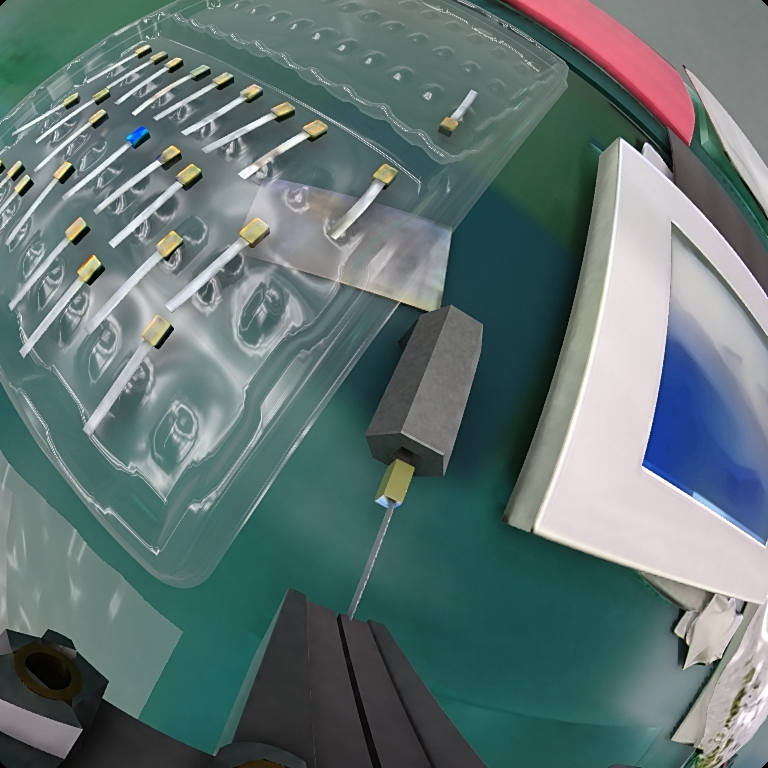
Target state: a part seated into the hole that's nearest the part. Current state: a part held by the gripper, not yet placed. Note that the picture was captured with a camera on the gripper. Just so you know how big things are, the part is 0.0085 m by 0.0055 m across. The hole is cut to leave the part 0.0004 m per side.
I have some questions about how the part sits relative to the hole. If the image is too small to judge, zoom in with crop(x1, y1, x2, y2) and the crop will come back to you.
crop(320, 430, 500, 610)
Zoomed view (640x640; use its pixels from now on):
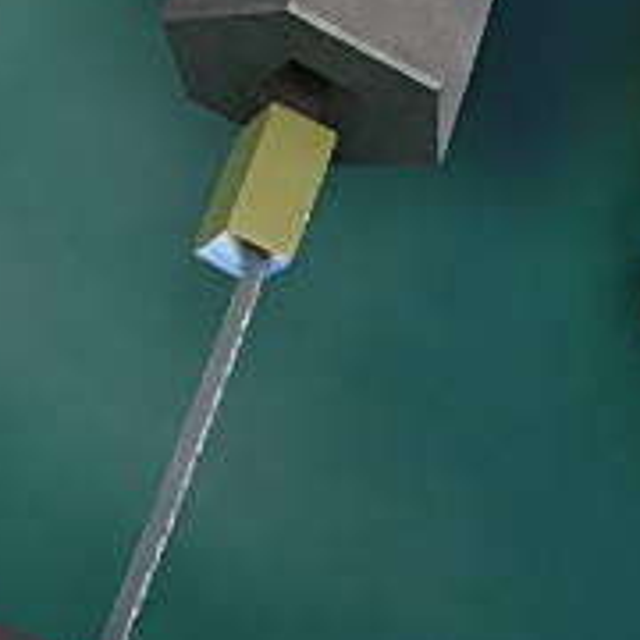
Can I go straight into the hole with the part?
No. Tilt the part's tail end 2° further from the camera, pivoting on its leading end. Shift the part 2.6 mm nearer to the camera. Then push it straight in.
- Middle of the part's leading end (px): (288, 131)
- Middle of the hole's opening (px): (302, 95)
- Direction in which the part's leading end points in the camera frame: [0.34, -0.73, 0.60]
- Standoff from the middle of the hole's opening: 2.1 mm
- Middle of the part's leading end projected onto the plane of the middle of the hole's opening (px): (297, 108)
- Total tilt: 2°
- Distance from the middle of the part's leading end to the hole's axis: 2.6 mm
